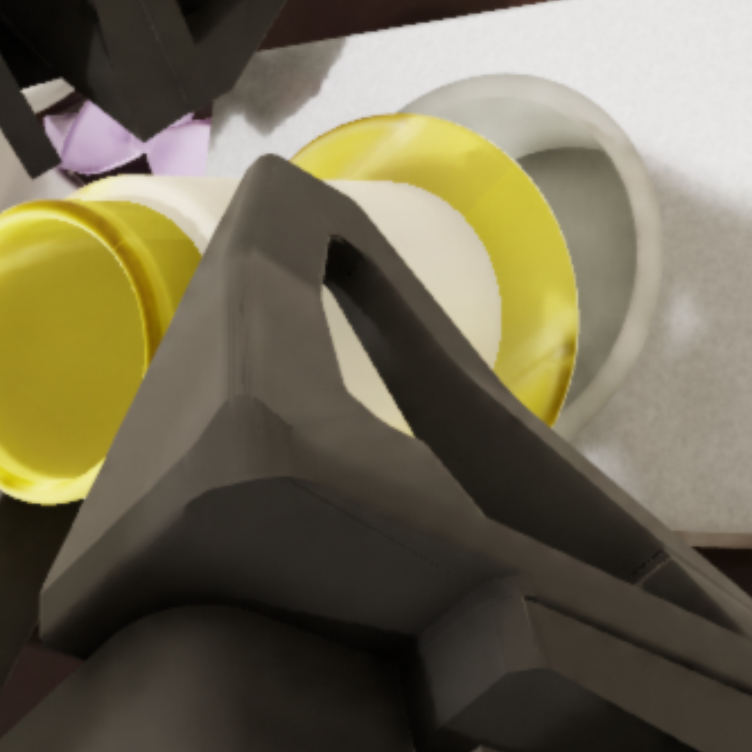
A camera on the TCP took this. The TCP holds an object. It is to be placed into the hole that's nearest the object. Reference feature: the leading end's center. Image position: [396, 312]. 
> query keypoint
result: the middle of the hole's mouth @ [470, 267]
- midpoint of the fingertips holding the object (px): [211, 291]
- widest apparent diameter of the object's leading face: 404 px
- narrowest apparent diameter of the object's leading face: 341 px
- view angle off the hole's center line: 32.8°
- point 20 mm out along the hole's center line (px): [405, 237]
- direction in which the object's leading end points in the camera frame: [0.47, 0.08, 0.88]
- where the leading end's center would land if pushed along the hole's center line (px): [488, 346]
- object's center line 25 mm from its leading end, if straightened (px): [291, 274]
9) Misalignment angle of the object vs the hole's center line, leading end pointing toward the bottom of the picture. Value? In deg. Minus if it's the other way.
-12.8
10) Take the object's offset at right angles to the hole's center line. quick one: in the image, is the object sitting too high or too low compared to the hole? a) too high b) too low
b
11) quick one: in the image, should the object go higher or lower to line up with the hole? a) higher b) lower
a
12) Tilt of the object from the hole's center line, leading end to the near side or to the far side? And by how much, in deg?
6.7° to the far side
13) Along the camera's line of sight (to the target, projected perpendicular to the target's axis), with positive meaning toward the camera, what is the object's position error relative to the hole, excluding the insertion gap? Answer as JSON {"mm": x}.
{"mm": 9}
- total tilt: 14.4°
